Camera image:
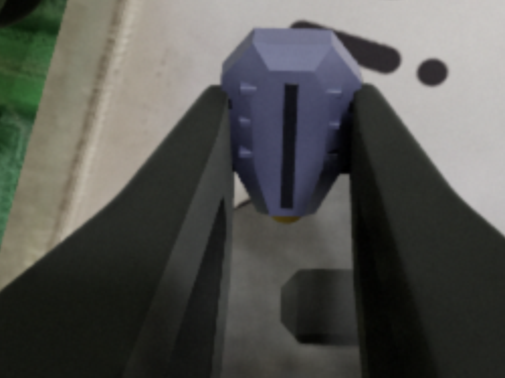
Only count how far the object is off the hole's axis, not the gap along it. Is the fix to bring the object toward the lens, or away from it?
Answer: Away from the lens, 0.9 mm.
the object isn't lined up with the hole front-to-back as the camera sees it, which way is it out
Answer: forward, toward the camera
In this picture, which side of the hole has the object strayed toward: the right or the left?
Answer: It has strayed toward the left.
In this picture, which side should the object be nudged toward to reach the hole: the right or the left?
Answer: It should be nudged toward the right.
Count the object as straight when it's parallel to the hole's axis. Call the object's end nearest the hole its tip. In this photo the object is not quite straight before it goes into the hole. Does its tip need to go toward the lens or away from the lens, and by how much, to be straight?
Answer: Toward the lens, 3°
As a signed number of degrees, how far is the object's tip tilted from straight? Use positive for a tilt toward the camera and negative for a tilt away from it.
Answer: -3°
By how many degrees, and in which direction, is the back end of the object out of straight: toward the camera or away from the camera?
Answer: 3°, toward the camera
